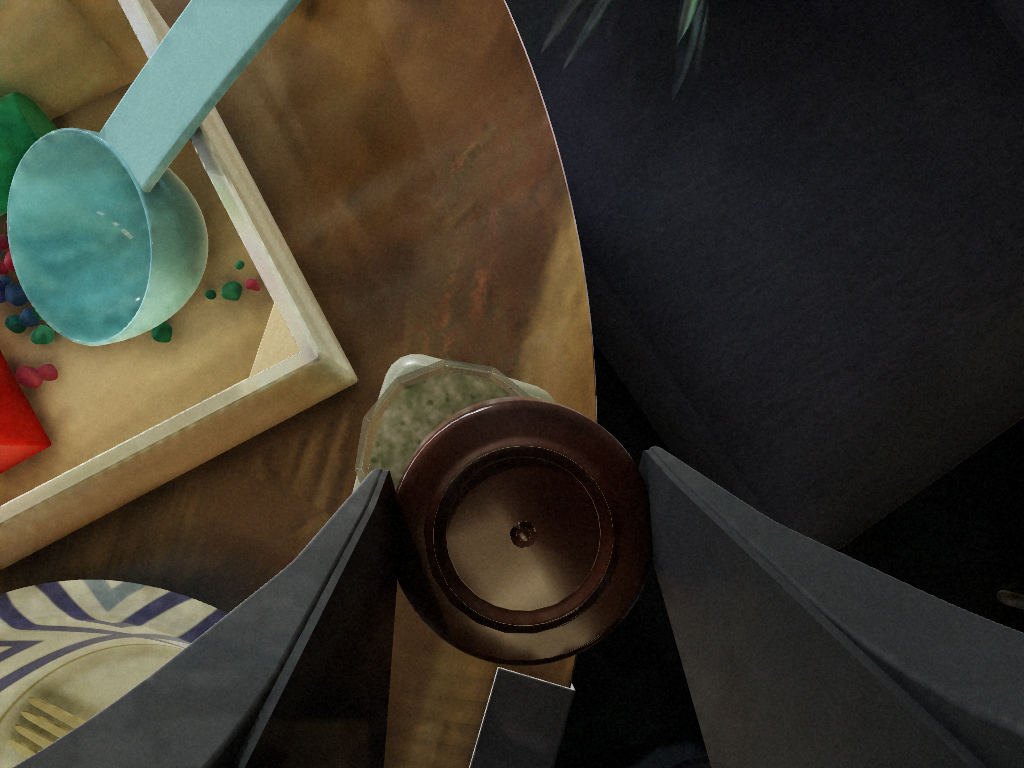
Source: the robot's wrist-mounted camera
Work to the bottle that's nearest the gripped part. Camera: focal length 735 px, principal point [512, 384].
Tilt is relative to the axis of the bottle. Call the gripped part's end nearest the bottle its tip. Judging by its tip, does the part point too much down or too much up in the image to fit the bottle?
up
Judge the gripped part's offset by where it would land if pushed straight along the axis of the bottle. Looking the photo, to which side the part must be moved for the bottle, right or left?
Left
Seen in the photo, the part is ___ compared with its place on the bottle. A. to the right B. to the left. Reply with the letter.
A
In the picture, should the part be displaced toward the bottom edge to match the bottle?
No
